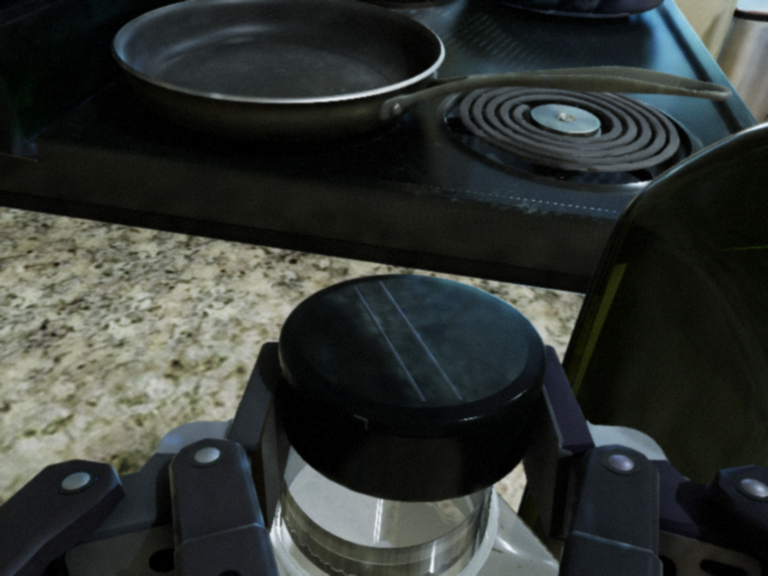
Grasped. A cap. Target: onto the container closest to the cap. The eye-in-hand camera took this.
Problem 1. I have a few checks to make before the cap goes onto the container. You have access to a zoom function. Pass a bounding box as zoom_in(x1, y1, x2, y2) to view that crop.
zoom_in(270, 166, 680, 576)
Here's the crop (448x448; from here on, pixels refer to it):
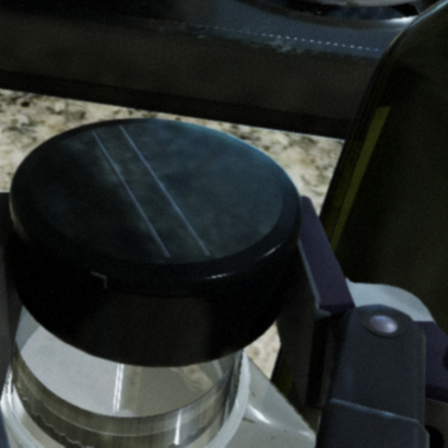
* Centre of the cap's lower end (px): (149, 263)
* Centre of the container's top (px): (126, 311)
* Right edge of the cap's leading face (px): (286, 276)
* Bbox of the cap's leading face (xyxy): [12, 188, 286, 370]
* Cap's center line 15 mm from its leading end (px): (154, 202)
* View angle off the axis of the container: 37°
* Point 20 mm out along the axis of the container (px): (131, 244)
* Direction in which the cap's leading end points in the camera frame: [-0.05, 0.87, 0.49]
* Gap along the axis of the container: 8.9 mm
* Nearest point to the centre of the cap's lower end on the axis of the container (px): (128, 282)
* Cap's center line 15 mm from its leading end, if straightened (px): (155, 210)
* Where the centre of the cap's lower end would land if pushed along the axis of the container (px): (146, 292)
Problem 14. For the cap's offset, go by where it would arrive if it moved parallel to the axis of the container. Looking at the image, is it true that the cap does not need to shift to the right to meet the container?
Yes
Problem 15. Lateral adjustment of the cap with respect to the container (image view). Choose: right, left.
Left
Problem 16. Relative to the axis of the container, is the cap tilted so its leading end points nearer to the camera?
Yes
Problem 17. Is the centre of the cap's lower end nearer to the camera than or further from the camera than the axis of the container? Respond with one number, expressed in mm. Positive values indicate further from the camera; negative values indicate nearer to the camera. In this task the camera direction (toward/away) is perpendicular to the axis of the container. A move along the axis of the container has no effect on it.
5.4
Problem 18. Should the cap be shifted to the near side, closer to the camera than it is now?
Yes
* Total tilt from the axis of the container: 9°
